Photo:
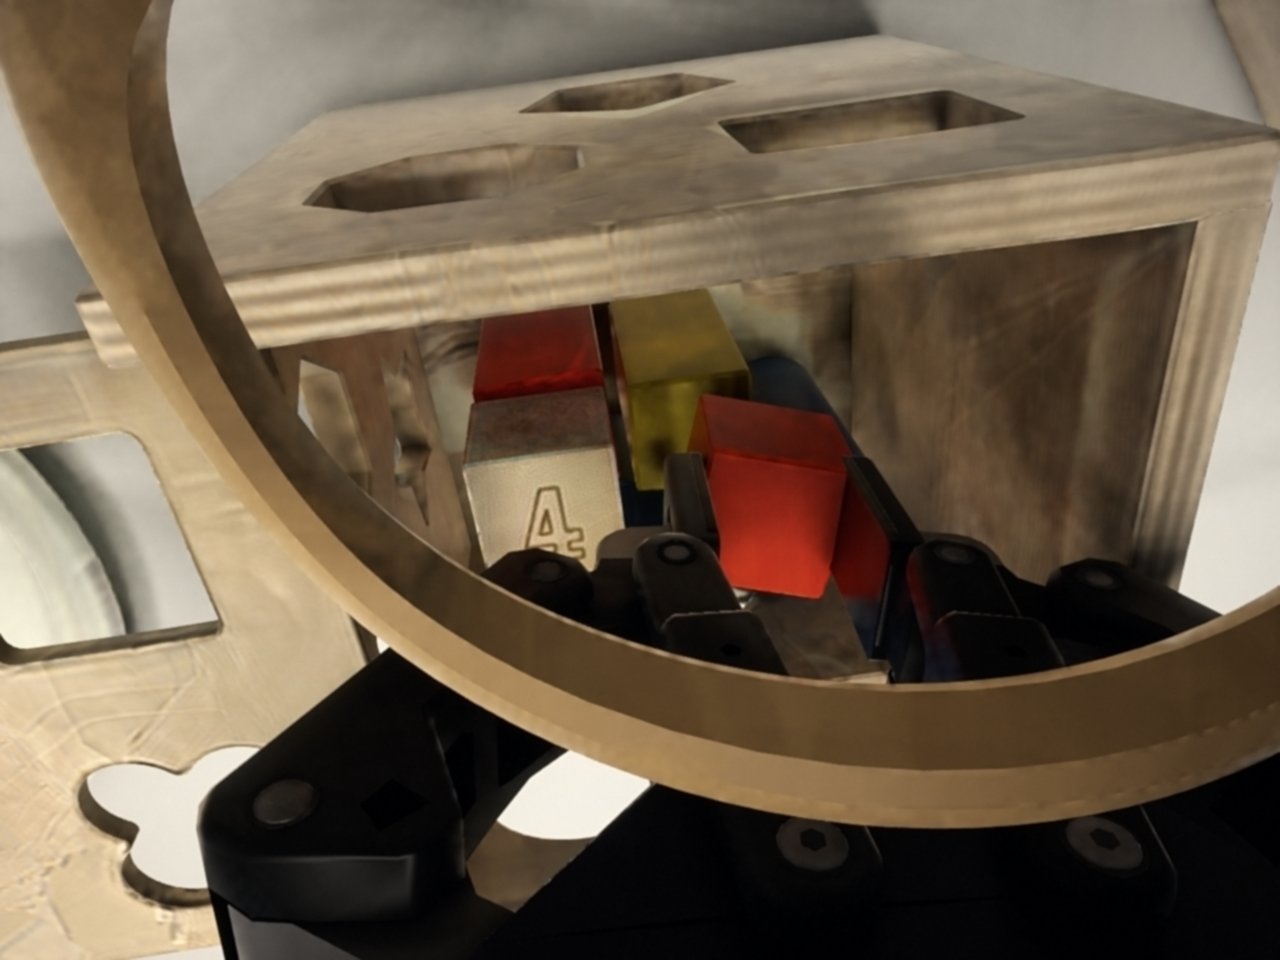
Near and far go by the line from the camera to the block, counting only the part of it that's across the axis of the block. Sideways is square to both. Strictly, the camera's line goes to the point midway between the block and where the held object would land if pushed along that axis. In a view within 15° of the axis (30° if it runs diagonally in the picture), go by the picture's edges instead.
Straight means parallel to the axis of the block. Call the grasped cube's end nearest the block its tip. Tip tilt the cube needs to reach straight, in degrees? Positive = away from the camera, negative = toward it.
-4°
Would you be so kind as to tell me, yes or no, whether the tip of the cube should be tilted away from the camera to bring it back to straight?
No
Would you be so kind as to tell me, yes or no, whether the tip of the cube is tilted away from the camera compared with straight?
Yes
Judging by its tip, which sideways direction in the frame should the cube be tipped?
Left
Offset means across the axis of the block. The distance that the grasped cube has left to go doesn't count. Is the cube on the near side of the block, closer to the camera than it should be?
No
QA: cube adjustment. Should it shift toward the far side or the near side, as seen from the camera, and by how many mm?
Near side, 4 mm
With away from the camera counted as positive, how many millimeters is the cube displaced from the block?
4 mm
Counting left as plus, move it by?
9 mm
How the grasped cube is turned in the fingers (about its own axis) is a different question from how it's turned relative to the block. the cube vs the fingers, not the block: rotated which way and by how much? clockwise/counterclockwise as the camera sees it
clockwise, 9°
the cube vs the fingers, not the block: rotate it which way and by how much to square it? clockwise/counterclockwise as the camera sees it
counterclockwise, 9°
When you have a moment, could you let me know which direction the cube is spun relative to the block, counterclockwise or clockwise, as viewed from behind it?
Clockwise
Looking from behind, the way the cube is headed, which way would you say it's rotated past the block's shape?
Clockwise.
